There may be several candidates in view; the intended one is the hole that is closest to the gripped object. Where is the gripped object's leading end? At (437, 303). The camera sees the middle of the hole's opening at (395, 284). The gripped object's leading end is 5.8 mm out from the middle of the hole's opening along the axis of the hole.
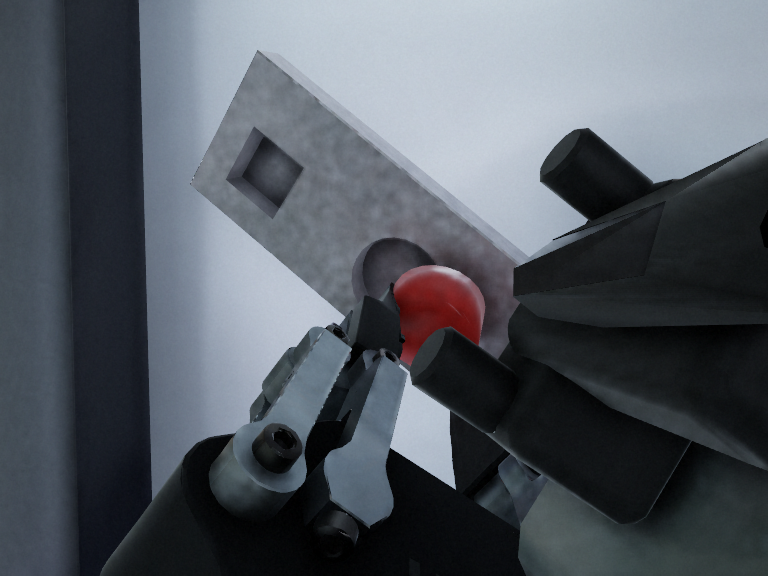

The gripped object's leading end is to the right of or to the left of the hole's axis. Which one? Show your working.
Leading end at (437, 303), hole at (395, 284)
Gap along the axis ≈ 5.8 mm
Pushed straight in, it lands at (442, 298)
Its miss has a component of 47.1 px to the right
Scale that way ≈ 2.81 px/mm
Offset = 47.1 / 2.81 = 16.8 mm
Answer: right
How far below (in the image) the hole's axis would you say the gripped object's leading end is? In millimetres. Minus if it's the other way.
3.2
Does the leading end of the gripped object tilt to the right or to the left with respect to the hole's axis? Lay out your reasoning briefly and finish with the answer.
Leading end at (437, 303)
10 mm back along its center line: (432, 323)
If it were straight, that would be at (429, 313)
The difference has a component of 2.1 px to the right
At about 3.09 px/mm, that's 2.1 / 3.09 = 0.7 mm
Its back end leans asin(0.7 / 10) = 4° that way, so its leading end points to the left
Answer: left
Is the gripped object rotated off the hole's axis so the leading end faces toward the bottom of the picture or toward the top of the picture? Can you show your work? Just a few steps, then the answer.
Leading end at (437, 303)
10 mm back along its center line: (432, 323)
If it were straight, that would be at (429, 313)
The difference has a component of 10.3 px toward the bottom of the picture
At about 2.97 px/mm, that's 10.3 / 2.97 = 3.5 mm
Its back end leans asin(3.5 / 10) = 20° that way, so its leading end points toward the top of the picture
Answer: up
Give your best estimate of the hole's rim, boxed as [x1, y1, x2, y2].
[351, 237, 442, 329]
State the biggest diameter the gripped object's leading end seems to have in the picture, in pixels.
95
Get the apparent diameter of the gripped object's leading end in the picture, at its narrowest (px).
71
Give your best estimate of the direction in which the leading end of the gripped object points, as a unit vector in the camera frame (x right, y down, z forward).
[0.26, -0.60, 0.76]
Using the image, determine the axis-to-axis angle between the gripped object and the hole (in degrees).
21
